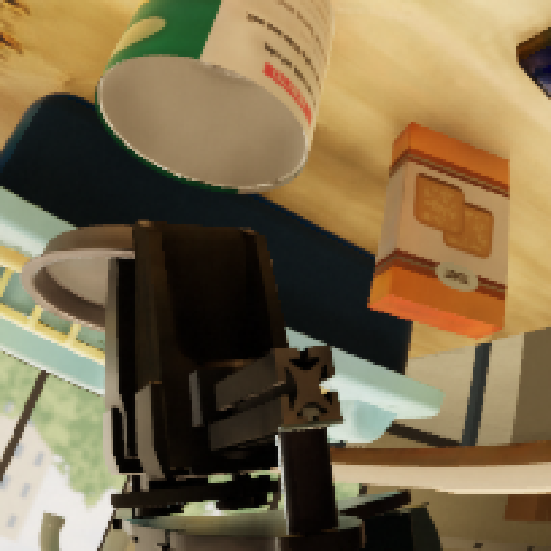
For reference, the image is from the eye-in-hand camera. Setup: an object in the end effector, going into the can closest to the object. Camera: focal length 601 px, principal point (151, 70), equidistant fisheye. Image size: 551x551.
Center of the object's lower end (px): (150, 275)
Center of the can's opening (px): (200, 128)
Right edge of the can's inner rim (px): (300, 164)
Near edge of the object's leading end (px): (166, 228)
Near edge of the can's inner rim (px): (222, 63)
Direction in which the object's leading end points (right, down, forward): [0.14, -0.73, 0.67]
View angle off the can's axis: 57°
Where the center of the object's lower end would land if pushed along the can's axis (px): (201, 138)
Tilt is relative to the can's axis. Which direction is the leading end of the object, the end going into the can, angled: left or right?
left
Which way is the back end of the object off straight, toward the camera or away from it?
Toward the camera, by 5°.
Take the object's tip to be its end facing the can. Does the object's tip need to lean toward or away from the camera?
It needs to lean toward the camera.
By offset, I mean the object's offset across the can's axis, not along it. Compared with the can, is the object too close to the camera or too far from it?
Too far
